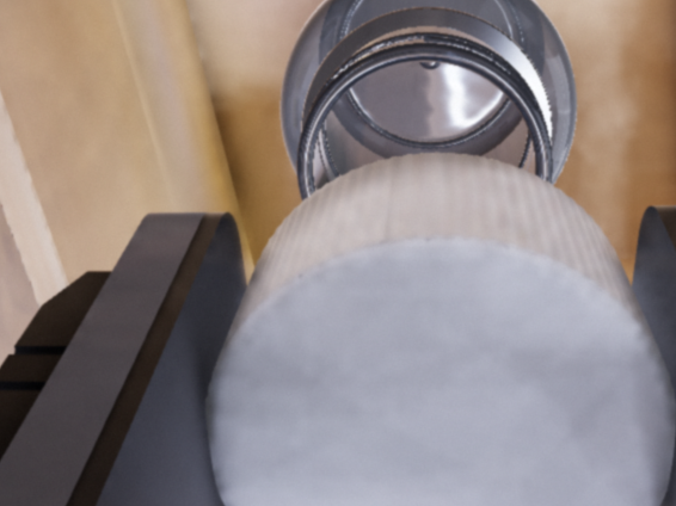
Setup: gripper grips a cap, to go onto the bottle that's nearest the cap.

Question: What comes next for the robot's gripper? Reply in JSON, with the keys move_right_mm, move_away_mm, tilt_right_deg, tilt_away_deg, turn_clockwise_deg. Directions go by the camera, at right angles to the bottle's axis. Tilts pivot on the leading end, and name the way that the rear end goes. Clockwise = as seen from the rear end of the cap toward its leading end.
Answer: {"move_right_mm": -2.0, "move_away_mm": -5.3, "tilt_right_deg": -1, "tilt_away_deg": -2, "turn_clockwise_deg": 0}

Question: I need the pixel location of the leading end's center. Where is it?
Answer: (436, 335)

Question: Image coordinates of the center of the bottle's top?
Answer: (423, 175)

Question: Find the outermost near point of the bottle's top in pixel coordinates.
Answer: (426, 43)

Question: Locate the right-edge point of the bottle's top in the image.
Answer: (554, 179)

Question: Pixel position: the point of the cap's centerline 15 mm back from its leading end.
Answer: (436, 429)

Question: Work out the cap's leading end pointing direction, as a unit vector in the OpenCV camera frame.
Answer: [0.06, -0.45, 0.89]

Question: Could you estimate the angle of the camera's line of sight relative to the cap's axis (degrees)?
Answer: 30 deg

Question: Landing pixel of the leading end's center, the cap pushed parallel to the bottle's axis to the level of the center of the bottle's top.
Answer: (437, 215)

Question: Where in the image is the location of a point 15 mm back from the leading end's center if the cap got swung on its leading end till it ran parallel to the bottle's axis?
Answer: (435, 425)

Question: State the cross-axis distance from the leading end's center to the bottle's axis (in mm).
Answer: 6 mm

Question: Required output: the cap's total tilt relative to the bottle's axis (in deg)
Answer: 2 deg
